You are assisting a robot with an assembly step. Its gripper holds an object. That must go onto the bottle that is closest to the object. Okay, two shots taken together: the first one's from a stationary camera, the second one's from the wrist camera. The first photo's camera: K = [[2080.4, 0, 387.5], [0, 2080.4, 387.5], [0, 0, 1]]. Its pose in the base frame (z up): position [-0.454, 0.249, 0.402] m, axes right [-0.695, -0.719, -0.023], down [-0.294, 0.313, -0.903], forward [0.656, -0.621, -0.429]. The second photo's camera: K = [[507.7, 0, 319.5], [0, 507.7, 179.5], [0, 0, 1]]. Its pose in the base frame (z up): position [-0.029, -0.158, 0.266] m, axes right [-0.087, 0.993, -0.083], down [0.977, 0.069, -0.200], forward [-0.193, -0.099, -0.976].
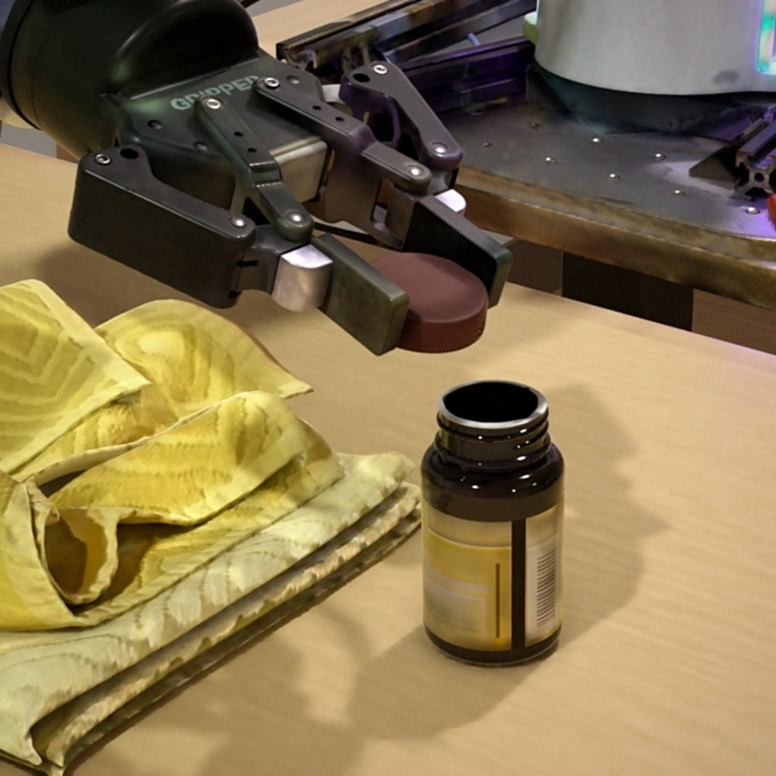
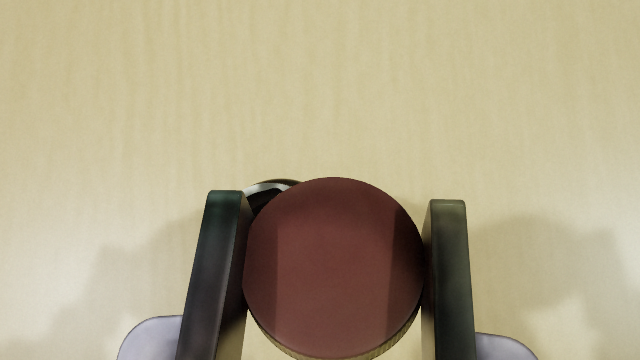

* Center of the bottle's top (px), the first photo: [492, 402]
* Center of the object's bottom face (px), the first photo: [418, 315]
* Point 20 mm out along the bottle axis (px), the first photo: [492, 345]
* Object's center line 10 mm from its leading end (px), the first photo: [423, 288]
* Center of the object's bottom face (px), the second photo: [333, 273]
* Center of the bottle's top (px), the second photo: [267, 238]
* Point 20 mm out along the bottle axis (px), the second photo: [253, 231]
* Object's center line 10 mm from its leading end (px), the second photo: [331, 261]
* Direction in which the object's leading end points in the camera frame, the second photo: [0.07, 0.42, 0.90]
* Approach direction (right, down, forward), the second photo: [0.08, 0.20, 0.98]
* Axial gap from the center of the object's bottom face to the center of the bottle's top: 34.9 mm
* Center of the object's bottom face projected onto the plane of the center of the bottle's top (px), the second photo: [340, 275]
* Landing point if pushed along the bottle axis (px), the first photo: [420, 416]
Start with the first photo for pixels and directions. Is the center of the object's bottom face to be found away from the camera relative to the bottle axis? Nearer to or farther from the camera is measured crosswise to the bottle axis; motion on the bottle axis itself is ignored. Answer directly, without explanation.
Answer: No
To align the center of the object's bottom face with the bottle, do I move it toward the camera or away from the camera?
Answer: Away
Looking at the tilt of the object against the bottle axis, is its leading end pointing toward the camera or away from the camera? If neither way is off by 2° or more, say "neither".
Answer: Away
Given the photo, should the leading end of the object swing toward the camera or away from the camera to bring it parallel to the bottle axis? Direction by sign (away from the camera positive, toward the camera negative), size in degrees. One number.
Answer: -9
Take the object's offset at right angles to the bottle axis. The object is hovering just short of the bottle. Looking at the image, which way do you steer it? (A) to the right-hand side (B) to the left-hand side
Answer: A
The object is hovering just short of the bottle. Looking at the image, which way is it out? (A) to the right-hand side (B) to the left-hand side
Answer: B
